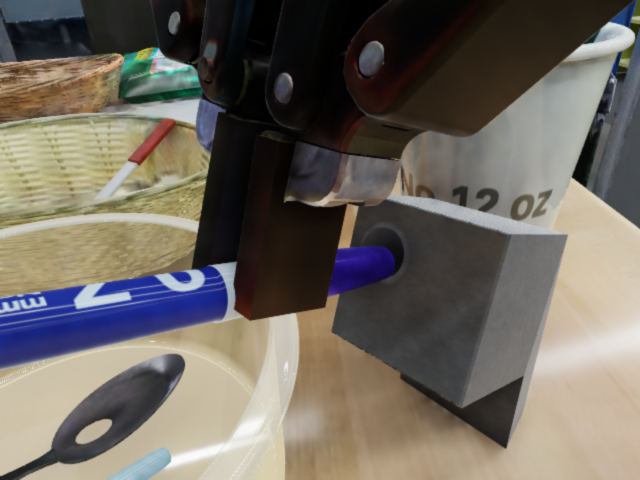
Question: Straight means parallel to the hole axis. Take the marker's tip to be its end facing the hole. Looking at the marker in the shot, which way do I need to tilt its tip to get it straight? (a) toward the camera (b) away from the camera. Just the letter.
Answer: b

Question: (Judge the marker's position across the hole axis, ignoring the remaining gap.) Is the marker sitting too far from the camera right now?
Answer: No

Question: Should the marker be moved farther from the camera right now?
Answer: Yes

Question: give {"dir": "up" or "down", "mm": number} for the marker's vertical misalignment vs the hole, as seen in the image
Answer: {"dir": "down", "mm": 3}

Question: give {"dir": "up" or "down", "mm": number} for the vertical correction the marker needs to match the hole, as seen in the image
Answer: {"dir": "up", "mm": 3}

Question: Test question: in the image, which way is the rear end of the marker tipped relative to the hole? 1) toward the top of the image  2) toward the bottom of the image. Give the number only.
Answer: 2

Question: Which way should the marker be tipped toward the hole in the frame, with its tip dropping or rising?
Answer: dropping

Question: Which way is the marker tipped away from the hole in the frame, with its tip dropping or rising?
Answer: rising
